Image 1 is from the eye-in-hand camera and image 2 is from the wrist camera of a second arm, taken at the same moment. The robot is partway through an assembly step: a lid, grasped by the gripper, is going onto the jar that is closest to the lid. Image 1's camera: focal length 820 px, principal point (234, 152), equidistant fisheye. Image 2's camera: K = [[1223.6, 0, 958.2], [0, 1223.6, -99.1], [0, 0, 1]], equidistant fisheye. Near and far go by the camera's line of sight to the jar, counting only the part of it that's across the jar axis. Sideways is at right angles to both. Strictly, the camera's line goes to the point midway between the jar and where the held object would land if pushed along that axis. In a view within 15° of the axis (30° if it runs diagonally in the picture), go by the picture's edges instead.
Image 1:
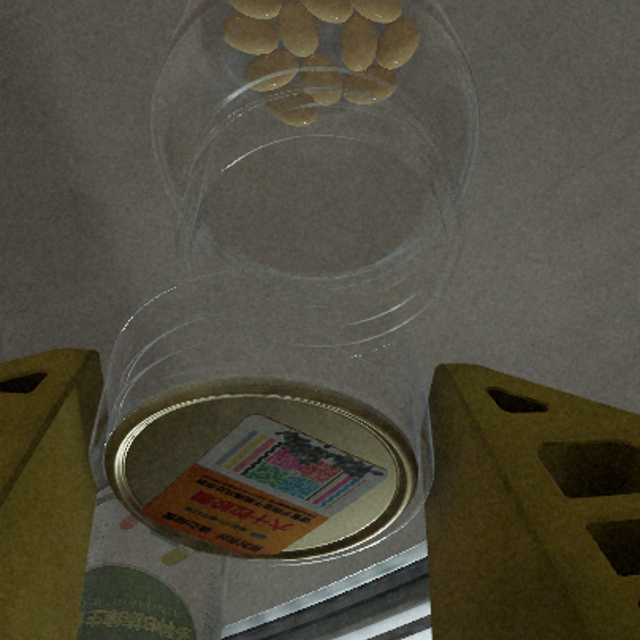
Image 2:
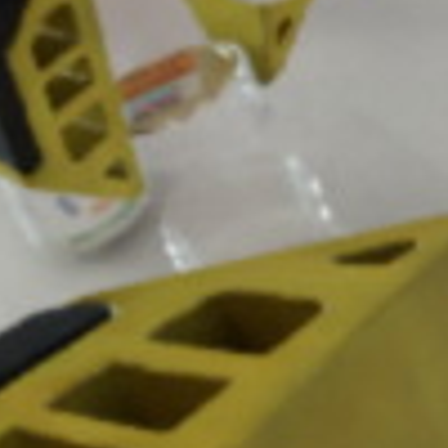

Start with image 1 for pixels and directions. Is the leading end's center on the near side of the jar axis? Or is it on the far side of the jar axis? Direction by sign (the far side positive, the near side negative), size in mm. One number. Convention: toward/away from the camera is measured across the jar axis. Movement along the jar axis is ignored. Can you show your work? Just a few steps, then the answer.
Image 1: leading end at (266, 387), jar at (318, 253)
Image 2: leading end at (191, 147), jar at (233, 196)
Let g be the gap along the axis, d the offset away from image 1's camera, and s the offset to the right in image 1
s ≈ -5.6 mm
In image 1 it looks 16.5 mm out along the axis: 0.55 g + 0.83 d + 0.04 s = 16.5
In image 2 it looks 12.8 mm out along the axis: 0.84 g + 0.46 d - 0.28 s = 12.8
Solving: g = 3.7 mm, d = 17.7 mm
Final answer: 17.7
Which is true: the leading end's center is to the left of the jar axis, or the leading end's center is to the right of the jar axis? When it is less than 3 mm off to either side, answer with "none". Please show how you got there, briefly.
Leading end at (266, 387), jar at (318, 253)
Gap along the axis ≈ 3.7 mm
Pushed straight on, it lands at (268, 367)
Its miss has a component of 46.9 px left
Scale that way ≈ 8.31 px/mm
Offset = 46.9 / 8.31 = 5.6 mm
Final answer: left
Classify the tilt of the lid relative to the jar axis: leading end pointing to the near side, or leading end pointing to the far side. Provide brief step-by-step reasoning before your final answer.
If it were straight, the lid would be seen about 43° from end-on
It's seen about 49° from end-on
Its rear end leans 49 - 43 = 6° to the far side, so its leading end points to the near side
Final answer: near side
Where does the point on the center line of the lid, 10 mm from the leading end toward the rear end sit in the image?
(262, 451)
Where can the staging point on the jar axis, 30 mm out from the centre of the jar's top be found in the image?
(320, 447)
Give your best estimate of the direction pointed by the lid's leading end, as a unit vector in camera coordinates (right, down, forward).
[0.08, -0.53, 0.84]
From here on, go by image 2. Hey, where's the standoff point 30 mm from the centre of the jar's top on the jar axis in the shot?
(181, 71)
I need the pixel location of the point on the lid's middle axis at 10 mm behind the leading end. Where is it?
(172, 107)
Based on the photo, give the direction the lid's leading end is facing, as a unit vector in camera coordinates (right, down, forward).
[0.13, 0.90, 0.42]
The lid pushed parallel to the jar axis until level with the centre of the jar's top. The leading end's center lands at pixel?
(197, 161)
